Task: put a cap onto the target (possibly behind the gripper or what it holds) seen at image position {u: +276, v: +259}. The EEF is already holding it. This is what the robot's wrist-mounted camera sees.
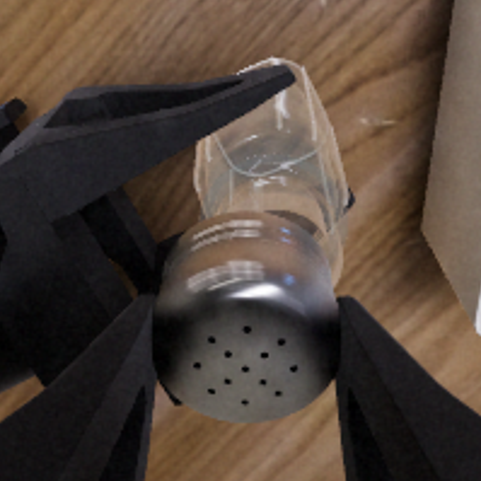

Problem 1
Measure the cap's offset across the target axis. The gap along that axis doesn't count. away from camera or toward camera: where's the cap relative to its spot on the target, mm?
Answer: toward camera, 5.1 mm
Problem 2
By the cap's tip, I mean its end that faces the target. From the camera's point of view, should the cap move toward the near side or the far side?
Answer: Toward the far side.
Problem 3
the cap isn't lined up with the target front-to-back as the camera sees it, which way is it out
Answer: forward, toward the camera
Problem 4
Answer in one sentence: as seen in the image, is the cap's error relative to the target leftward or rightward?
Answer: Its error is leftward.
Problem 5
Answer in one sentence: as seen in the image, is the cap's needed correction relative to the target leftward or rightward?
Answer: Its needed correction is rightward.
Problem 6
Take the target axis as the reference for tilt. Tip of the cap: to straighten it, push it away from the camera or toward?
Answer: Away
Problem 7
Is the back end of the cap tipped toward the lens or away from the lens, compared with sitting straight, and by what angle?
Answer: Away from the lens, 5.8°
